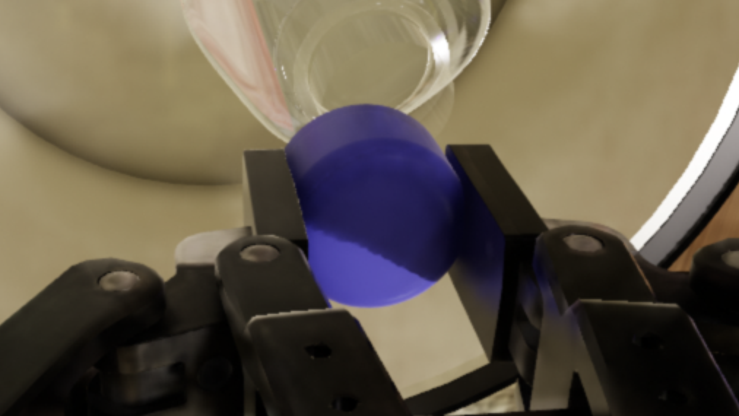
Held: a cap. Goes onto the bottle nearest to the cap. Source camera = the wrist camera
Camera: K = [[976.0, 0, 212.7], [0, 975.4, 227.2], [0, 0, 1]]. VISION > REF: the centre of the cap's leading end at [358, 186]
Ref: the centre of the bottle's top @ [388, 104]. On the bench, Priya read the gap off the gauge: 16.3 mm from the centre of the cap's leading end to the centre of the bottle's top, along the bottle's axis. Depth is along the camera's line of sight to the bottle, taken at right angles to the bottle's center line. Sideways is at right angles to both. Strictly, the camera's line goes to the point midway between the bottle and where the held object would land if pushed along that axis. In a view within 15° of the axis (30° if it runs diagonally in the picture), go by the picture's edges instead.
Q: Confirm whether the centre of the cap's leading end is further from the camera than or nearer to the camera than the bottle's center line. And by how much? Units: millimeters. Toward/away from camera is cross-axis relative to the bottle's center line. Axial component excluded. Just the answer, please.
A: 3 mm further

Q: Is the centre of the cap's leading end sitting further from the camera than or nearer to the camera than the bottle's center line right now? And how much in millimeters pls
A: 3 mm further

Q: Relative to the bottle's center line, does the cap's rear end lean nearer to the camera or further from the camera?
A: Nearer

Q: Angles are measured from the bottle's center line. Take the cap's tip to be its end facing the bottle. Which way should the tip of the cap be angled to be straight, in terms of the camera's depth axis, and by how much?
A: Toward the camera, 8°

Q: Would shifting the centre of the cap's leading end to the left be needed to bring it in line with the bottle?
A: No

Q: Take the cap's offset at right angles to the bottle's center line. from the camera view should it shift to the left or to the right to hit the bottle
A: to the right
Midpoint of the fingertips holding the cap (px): [361, 197]
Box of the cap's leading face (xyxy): [271, 103, 444, 263]
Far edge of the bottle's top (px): [410, 156]
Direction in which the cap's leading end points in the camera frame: [-0.04, -0.44, 0.90]
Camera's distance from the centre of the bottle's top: 18.9 cm
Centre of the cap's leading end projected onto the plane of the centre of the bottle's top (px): [340, 142]
